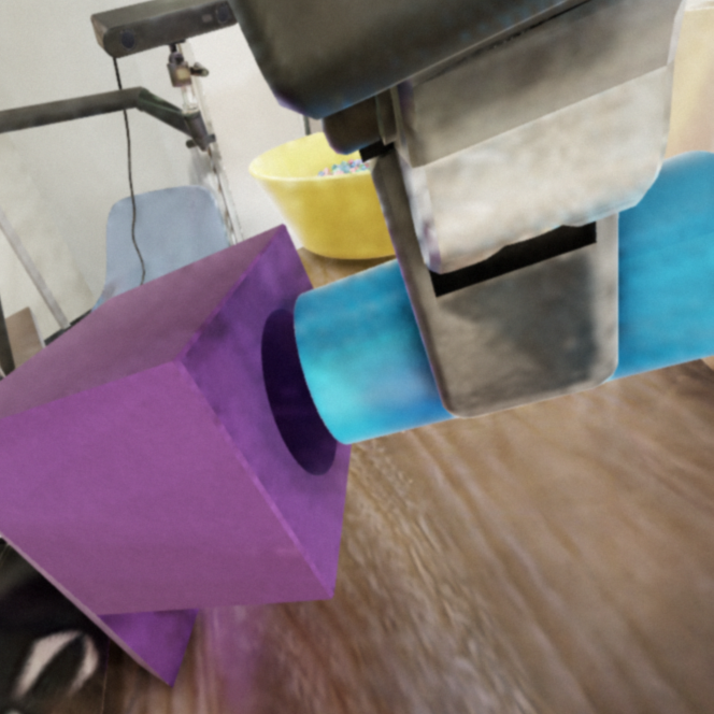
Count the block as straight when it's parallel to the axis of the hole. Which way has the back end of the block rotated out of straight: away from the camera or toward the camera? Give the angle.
Away from the camera, 4°
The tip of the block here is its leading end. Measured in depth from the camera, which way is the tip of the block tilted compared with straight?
Toward the camera
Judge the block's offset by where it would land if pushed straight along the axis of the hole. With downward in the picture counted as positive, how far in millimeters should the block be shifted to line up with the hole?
+2.9 mm
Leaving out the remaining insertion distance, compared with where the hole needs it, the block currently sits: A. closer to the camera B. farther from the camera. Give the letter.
B
